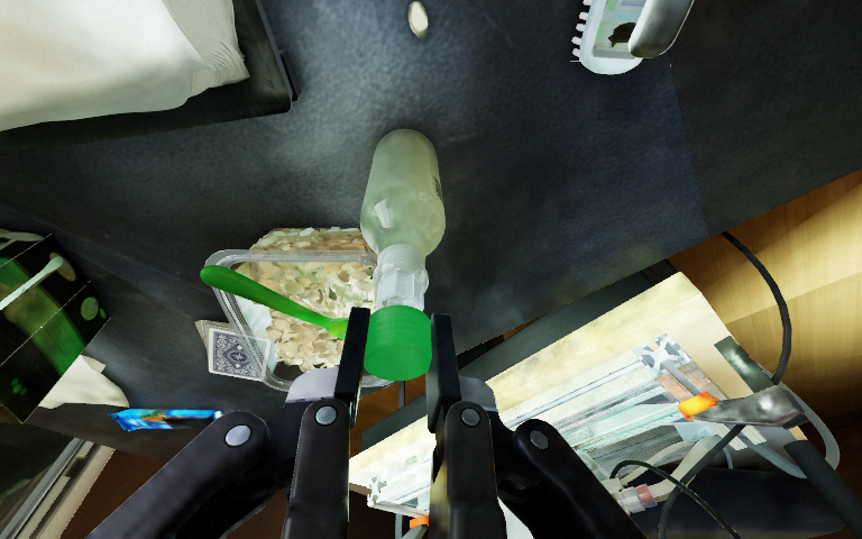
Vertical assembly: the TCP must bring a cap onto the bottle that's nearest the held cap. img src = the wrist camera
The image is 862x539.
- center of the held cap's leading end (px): [398, 323]
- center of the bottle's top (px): [399, 310]
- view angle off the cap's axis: 51.1 degrees
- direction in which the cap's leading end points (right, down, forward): [-0.05, -0.67, 0.74]
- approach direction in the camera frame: [-0.04, -0.64, 0.77]
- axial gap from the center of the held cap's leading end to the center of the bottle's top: 8.7 mm
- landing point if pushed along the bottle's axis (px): [399, 307]
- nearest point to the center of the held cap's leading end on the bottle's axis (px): [398, 326]
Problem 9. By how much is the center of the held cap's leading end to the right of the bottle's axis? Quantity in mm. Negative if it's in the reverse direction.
-0.1
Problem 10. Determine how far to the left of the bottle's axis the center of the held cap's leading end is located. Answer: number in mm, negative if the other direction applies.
0.1
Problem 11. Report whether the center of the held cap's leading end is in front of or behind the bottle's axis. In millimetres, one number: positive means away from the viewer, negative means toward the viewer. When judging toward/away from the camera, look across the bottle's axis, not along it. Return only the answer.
-1.6
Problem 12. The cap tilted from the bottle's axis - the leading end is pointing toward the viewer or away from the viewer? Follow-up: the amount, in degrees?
1.9 degrees toward
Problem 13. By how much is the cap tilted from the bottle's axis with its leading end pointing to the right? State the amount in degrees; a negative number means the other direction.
-0.8
